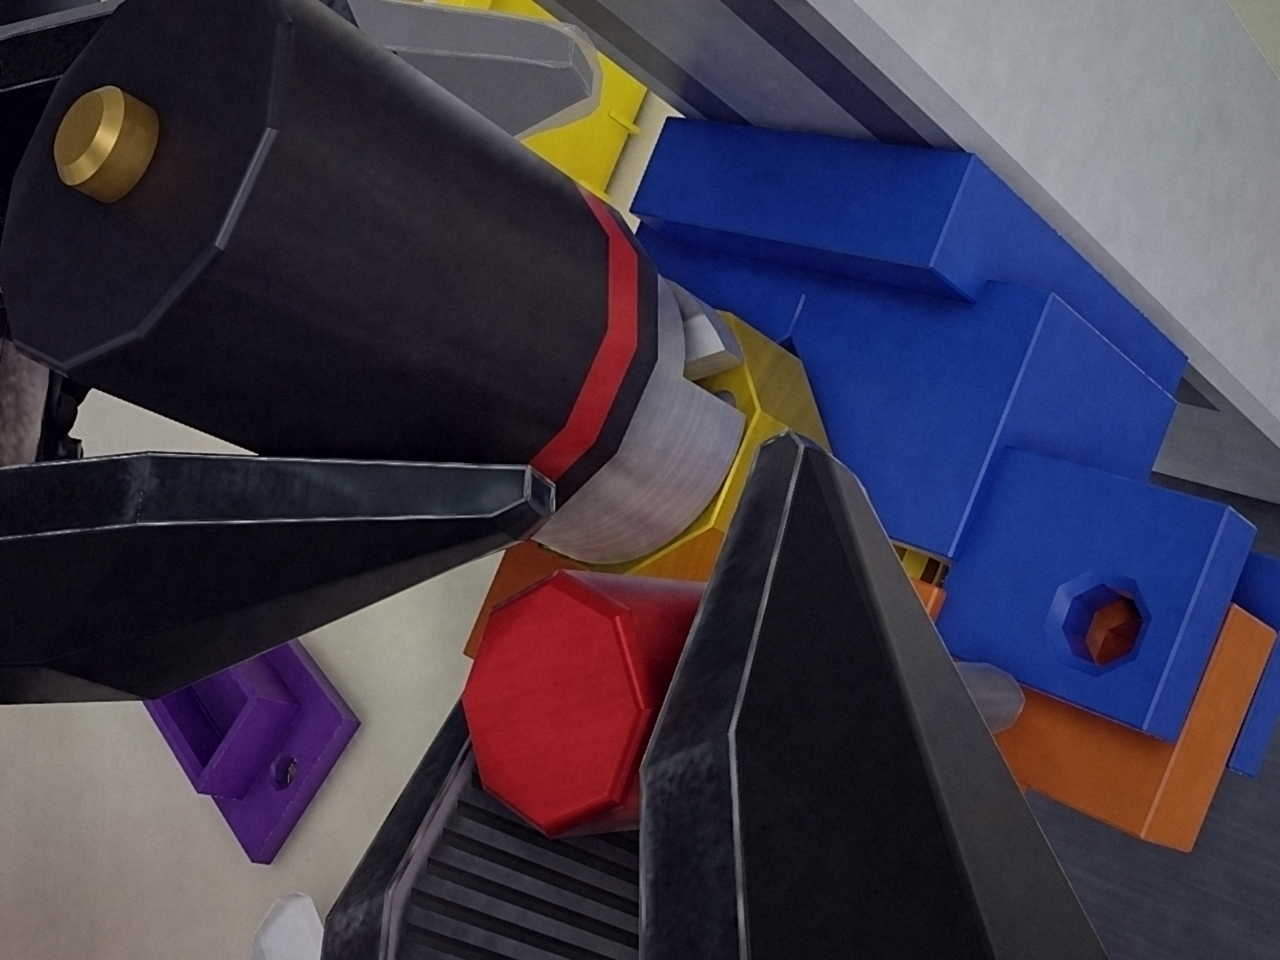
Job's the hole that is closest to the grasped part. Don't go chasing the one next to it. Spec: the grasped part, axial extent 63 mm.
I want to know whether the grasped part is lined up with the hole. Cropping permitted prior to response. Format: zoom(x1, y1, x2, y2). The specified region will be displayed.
zoom(810, 470, 1280, 940)
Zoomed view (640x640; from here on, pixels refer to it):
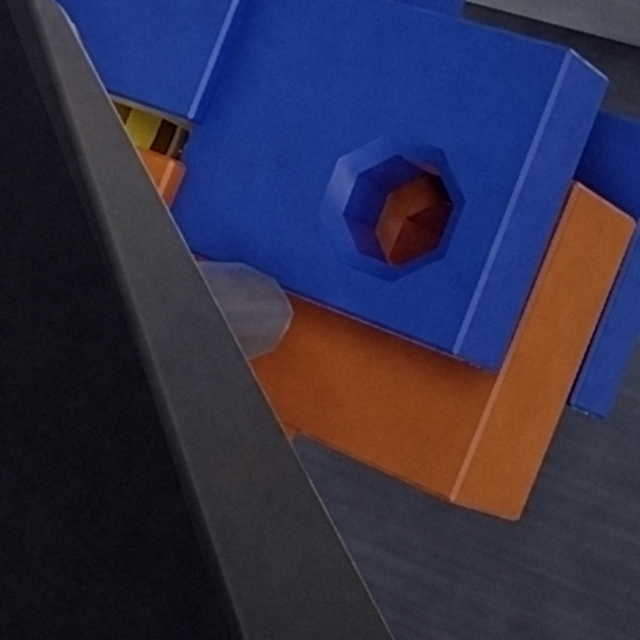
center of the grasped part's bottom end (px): [275, 312]
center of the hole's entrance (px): [390, 206]
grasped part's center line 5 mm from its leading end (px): [241, 312]
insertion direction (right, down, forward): [0.62, 0.28, 0.73]
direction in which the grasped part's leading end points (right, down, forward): [0.63, 0.11, 0.77]
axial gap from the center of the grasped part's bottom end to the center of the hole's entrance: 0.61 cm
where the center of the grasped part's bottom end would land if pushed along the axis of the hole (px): [314, 328]
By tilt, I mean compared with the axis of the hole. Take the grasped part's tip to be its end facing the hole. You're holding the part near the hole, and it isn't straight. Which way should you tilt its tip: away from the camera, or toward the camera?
toward
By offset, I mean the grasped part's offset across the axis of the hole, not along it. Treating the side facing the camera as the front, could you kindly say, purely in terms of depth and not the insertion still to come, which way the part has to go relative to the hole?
Toward the front
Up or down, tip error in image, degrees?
Up 10°
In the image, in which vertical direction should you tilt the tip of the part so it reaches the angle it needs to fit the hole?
Down
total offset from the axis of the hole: 0.99 cm
